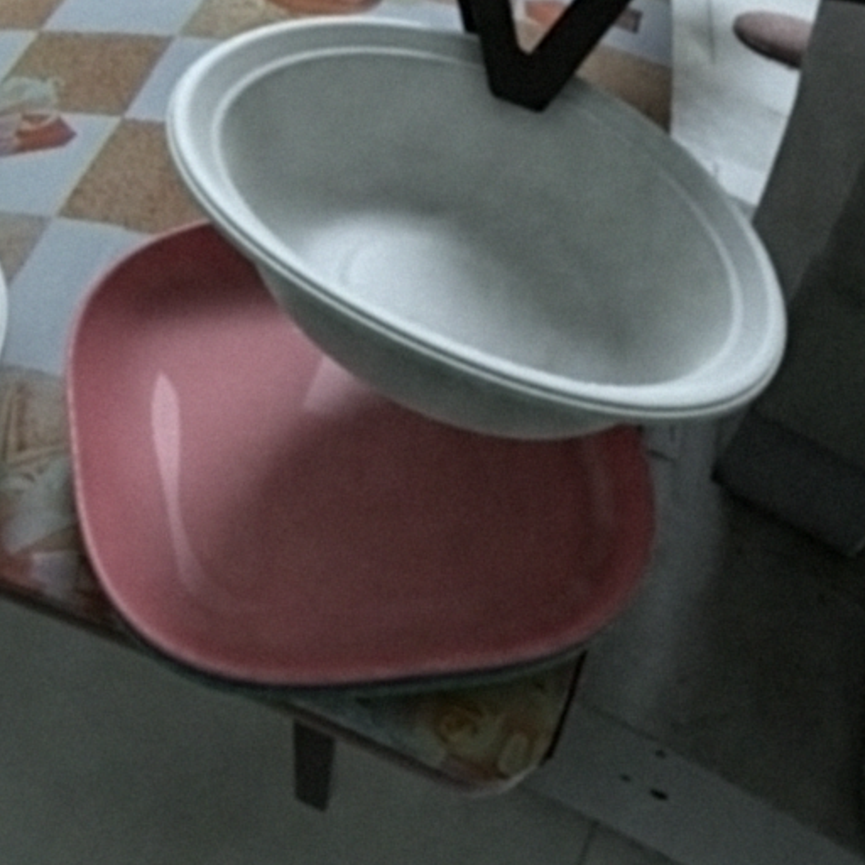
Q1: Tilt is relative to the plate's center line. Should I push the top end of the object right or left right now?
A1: Left

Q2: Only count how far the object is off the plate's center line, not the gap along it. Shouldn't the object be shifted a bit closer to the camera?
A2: Yes

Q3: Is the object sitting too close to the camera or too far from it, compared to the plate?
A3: Too far

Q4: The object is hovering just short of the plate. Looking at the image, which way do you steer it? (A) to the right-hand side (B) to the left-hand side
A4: B

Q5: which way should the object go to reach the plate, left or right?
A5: left

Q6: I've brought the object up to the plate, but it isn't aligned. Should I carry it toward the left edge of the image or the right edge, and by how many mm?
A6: The left edge, 23 mm

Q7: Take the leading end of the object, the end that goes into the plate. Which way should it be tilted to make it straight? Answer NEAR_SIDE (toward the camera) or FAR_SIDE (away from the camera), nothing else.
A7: FAR_SIDE

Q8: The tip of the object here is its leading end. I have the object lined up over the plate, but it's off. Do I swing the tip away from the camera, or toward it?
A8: Away from the camera.

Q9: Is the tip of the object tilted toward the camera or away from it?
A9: toward
